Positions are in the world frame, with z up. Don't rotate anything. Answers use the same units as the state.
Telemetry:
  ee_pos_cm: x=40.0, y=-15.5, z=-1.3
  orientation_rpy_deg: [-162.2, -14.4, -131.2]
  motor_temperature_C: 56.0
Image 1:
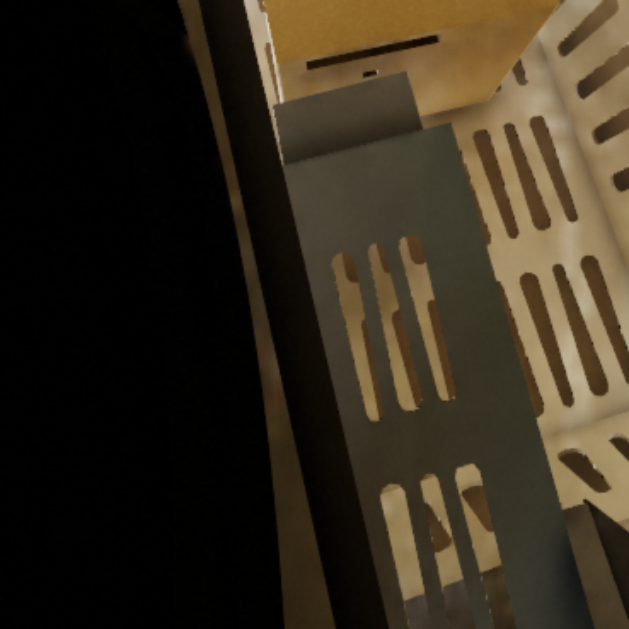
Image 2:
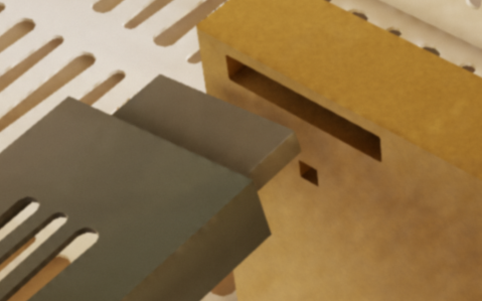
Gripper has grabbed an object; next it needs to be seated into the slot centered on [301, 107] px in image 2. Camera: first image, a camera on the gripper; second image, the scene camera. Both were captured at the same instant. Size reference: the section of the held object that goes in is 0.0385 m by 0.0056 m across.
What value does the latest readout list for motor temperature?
56.0 C
